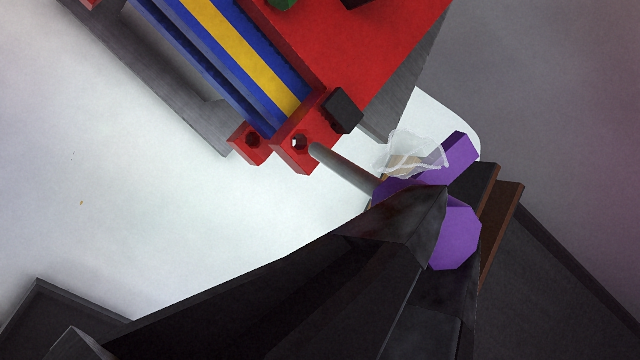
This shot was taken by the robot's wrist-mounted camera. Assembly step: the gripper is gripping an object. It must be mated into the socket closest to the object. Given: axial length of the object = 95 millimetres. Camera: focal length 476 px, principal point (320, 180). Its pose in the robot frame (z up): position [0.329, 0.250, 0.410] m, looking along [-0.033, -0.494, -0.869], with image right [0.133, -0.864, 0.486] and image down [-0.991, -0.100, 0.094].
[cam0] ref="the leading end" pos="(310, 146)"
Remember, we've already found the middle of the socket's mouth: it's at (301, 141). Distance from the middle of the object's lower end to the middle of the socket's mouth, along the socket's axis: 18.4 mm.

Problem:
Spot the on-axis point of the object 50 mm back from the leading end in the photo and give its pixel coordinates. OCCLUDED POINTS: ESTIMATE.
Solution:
(365, 182)
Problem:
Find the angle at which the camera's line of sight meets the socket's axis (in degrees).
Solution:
27°
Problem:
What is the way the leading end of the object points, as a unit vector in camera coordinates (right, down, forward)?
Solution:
[-0.36, -0.29, 0.89]
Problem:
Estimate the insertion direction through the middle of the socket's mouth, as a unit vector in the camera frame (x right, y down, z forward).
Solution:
[-0.49, -0.09, 0.87]
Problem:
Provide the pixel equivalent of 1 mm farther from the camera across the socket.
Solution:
2.0
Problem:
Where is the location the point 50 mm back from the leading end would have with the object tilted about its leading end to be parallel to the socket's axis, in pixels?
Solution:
(384, 151)
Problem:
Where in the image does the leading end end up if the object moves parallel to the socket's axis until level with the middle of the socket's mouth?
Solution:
(291, 145)
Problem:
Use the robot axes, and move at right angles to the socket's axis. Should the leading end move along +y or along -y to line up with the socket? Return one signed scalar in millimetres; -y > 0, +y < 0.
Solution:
4.9
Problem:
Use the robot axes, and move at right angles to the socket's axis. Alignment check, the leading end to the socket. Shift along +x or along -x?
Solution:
+x
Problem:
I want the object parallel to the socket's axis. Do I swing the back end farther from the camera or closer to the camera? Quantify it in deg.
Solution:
Farther, 7°
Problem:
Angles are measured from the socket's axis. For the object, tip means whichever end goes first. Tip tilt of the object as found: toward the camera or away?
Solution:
As found, the tip is tilted 7° away from the camera.
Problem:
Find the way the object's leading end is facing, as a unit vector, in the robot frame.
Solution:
[0.21, -0.10, -0.97]
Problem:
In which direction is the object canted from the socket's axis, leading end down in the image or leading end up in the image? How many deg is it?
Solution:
Up, 11°
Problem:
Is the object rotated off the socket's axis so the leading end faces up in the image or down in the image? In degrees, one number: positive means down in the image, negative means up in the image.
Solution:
-11
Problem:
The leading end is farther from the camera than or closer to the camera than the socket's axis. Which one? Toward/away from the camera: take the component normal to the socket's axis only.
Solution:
Closer
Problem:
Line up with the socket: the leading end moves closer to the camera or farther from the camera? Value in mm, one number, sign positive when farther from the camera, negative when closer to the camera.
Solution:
5.1
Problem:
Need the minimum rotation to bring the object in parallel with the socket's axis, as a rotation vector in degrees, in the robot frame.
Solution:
[6, 12, 0]
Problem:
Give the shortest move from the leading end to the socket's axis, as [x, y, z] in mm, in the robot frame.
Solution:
[2.2, -4.9, 0.0]
